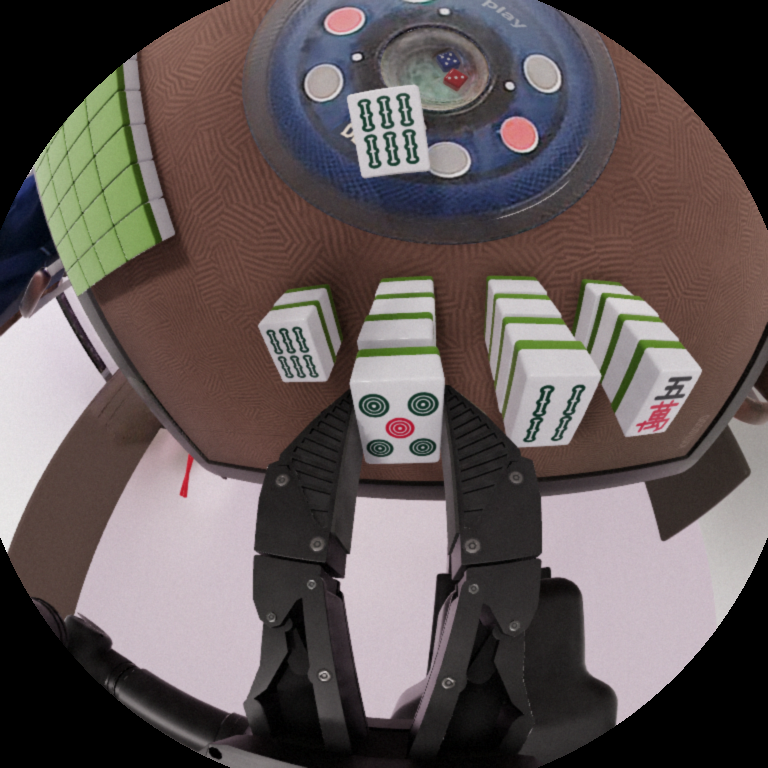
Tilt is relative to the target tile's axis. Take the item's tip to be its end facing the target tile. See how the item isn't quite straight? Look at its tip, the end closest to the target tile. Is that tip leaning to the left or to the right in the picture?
Left

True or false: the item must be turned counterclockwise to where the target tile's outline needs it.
True

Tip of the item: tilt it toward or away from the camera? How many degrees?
Toward, 7°

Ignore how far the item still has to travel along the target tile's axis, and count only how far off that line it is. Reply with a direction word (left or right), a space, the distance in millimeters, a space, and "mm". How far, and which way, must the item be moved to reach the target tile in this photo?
left 1.7 mm

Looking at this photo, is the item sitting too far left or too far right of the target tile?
It's sitting too far right.

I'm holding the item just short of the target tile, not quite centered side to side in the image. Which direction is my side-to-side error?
Rightward.
